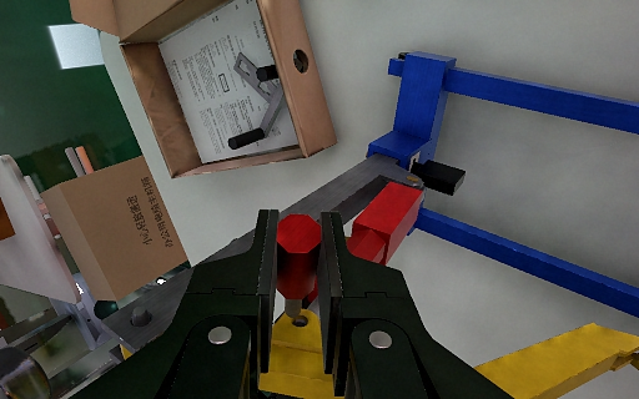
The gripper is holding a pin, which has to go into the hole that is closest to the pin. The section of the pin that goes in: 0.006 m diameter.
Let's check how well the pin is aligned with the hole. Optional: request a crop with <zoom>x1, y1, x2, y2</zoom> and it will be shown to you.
<zoom>210, 190, 370, 350</zoom>
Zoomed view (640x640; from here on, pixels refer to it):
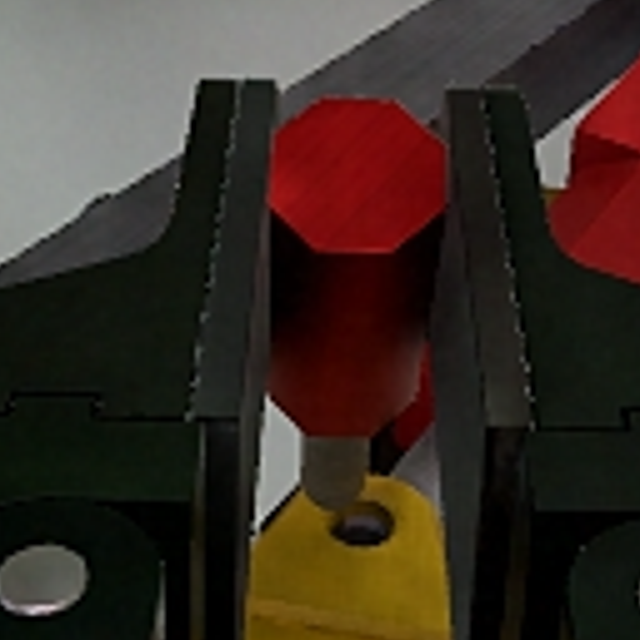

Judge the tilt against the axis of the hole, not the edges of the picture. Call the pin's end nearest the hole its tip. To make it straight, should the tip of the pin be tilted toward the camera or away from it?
The tip should be tilted 25° toward the camera.

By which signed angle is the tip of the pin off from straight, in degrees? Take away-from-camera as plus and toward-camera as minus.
+25°

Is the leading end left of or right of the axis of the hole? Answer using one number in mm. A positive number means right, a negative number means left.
-3.1

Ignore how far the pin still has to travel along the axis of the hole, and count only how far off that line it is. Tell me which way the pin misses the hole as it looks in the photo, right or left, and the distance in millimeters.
Left, 3.1 millimeters

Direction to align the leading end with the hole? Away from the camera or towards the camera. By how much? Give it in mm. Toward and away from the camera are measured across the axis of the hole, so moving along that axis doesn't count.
away, 7.5 mm

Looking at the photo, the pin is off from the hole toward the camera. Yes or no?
Yes
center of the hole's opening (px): [362, 519]
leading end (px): [332, 487]
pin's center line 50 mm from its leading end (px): [352, 217]
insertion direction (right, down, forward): [-0.08, 0.87, 0.48]
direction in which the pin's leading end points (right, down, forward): [-0.08, 0.59, 0.80]
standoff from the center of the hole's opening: 11.3 mm
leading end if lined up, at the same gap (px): [370, 434]
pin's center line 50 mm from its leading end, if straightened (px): [366, 14]
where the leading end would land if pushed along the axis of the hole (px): [326, 574]
